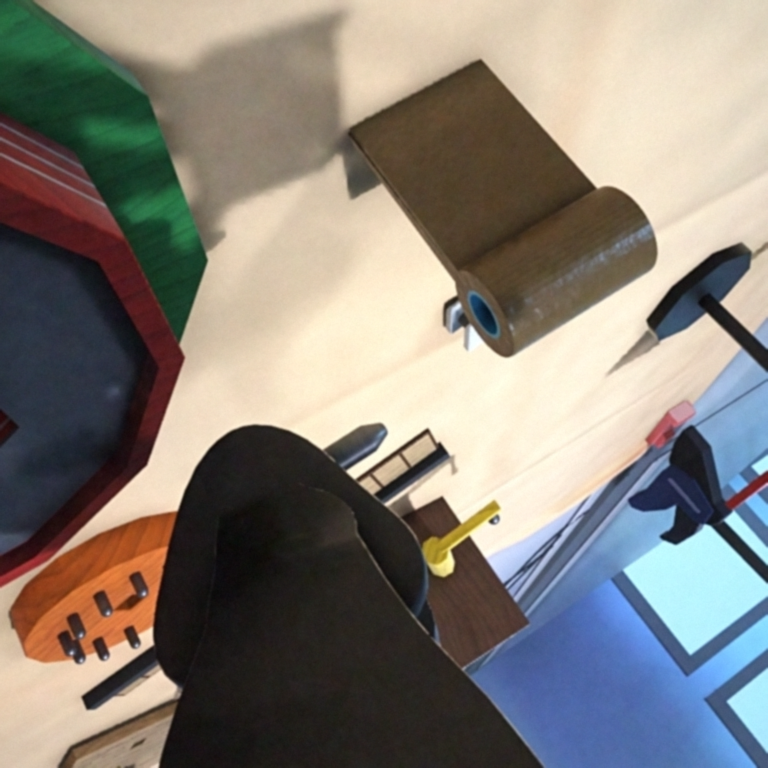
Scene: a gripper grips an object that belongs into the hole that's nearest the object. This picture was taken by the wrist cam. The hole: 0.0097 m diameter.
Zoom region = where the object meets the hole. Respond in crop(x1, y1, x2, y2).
crop(280, 180, 620, 520)
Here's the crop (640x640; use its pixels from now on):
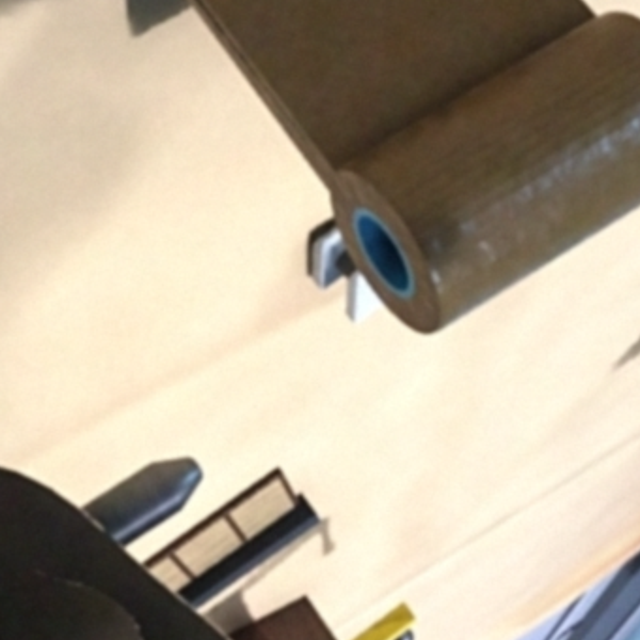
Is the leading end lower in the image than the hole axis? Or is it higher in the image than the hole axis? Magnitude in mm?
9.2 mm lower
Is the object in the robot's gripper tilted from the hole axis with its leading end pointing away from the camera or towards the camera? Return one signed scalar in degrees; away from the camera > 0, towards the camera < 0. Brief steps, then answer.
If it were straight, the object would be seen about 81° from end-on
It's seen about 80° from end-on
Its tail end leans 81 - 80 = 1° towards the camera, so its leading end points away from the camera
Answer: 1
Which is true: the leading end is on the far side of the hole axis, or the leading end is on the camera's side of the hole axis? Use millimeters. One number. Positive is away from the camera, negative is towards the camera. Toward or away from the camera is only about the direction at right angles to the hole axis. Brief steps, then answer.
Leading end at [197, 466], hole at [383, 253]
Gap along the axis ≈ 31.5 mm
Pushed straight in, it lands at [442, 314]
Its miss has a component of 18.0 px towards the camera
Scale that way ≈ 3.11 px/mm
Offset = 18.0 / 3.11 = 5.8 mm
Answer: -5.8
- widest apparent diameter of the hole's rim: 86 px
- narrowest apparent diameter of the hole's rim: 29 px
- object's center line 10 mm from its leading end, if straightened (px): [116, 516]
